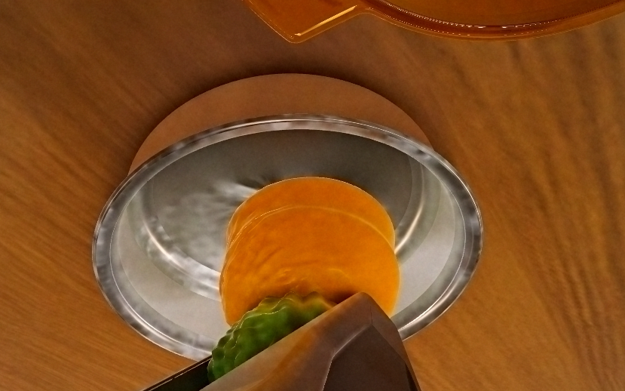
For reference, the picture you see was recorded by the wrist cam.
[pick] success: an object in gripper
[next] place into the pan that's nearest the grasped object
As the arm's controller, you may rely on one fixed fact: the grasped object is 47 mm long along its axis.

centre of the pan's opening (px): (289, 277)
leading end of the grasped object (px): (309, 242)
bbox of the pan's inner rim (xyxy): [104, 131, 471, 367]
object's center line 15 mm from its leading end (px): (309, 291)
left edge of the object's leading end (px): (226, 246)
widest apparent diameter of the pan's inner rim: 369 px
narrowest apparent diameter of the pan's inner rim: 236 px
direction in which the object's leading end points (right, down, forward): [0.03, -0.68, 0.74]
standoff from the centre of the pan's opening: 3.8 mm
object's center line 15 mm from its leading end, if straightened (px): (315, 295)
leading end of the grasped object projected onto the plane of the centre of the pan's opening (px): (308, 230)
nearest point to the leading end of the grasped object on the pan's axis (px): (290, 289)

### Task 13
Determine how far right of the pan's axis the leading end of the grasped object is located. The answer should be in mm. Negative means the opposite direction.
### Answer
5.5

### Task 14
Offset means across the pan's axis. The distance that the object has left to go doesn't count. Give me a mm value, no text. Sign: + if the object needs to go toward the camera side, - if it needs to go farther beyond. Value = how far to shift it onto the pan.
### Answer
-16.8

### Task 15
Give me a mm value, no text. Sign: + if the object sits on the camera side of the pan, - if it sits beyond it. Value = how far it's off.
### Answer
16.8

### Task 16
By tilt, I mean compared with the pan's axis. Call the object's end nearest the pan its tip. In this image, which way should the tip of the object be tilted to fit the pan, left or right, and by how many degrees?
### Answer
Left, 5 degrees

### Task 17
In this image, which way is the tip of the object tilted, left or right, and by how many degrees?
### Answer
Right, 5 degrees

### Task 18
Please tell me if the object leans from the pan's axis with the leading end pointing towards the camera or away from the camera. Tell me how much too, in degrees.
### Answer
6° away

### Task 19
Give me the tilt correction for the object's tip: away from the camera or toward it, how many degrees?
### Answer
Toward the camera, 6°
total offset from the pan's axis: 17.6 mm
